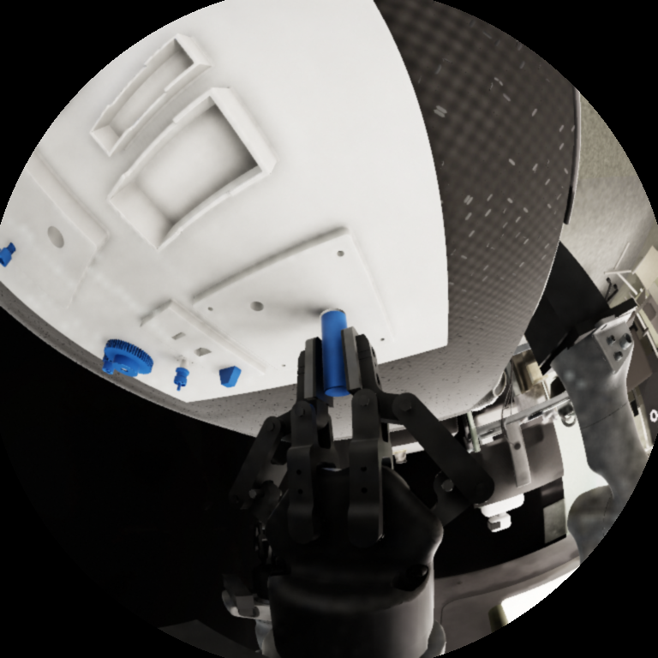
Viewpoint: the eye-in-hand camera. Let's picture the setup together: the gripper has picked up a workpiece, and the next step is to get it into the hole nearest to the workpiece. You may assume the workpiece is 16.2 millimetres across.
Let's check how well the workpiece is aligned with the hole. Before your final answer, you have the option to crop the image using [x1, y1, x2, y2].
[270, 280, 410, 420]
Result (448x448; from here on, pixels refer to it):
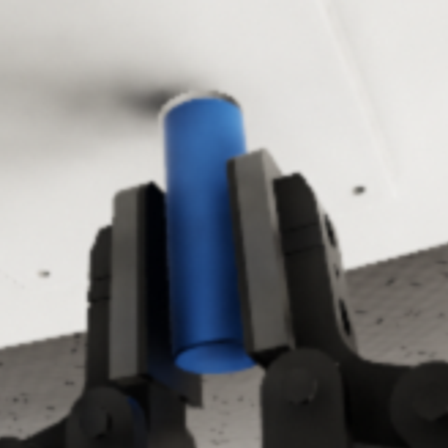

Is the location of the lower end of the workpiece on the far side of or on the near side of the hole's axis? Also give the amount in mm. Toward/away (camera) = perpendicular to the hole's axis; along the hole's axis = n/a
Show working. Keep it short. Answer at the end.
Leading end at (203, 121), hole at (200, 118)
Gap along the axis ≈ 4.0 mm
Pushed straight in, it lands at (201, 106)
Its miss has a component of 12.0 px to the near side
Scale that way ≈ 3.05 px/mm
Offset = 12.0 / 3.05 = 3.9 mm
So: 3.9 mm to the near side
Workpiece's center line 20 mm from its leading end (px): (209, 208)
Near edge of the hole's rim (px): (198, 91)
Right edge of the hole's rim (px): (242, 114)
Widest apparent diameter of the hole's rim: 83 px
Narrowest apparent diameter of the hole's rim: 51 px
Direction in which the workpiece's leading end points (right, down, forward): [-0.05, -0.82, 0.57]
